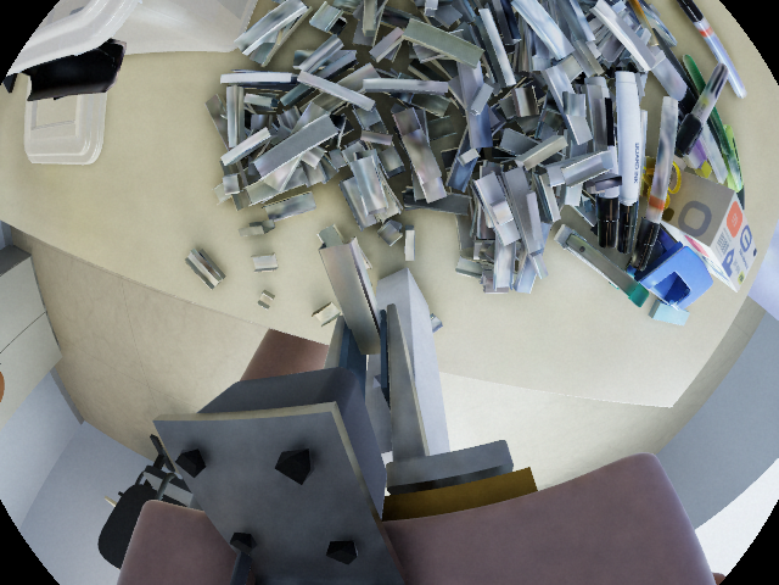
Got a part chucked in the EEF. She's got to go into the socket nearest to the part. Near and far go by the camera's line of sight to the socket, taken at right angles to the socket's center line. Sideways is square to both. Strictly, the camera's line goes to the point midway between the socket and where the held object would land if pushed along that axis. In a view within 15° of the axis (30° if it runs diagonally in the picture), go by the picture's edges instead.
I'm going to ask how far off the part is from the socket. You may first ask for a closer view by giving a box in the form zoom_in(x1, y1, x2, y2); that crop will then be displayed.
zoom_in(280, 240, 440, 400)
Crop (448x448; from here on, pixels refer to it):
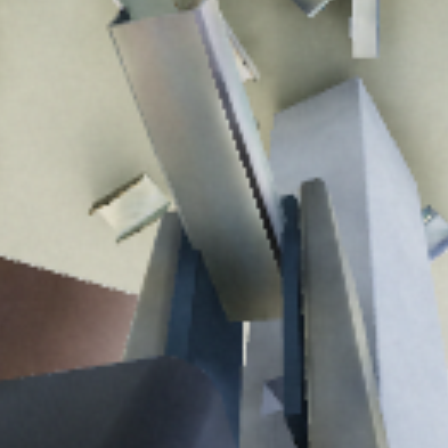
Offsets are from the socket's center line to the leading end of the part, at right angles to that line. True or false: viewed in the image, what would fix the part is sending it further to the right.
False
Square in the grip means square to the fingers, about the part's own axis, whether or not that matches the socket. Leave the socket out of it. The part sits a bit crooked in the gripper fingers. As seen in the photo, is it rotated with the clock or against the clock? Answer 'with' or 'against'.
with
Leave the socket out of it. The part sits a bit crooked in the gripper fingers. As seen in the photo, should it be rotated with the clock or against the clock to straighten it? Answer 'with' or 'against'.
against
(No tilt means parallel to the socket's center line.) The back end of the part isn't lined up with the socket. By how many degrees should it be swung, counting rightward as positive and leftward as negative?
-11°
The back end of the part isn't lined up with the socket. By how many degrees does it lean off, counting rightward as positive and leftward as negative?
+11°
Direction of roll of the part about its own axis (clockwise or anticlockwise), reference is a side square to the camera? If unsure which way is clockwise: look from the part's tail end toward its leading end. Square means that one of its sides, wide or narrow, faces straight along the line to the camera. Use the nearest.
Clockwise
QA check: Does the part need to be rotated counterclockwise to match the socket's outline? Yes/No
Yes
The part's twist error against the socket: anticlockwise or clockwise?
The twist error is clockwise.
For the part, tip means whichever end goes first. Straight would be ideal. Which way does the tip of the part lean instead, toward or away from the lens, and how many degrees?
Away from the lens, 8°
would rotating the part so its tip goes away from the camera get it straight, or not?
no
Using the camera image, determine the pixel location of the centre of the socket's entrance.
[301, 385]
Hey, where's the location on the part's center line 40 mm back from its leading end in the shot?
[180, 70]
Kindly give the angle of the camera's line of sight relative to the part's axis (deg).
51°
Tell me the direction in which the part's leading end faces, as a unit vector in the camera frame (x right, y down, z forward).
[0.24, 0.83, 0.50]
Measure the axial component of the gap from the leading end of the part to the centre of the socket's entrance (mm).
16.5 mm
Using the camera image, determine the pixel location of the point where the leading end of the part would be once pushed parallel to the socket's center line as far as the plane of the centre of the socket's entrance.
[315, 376]
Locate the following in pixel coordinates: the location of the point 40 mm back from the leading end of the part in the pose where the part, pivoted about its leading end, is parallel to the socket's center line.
[116, 89]
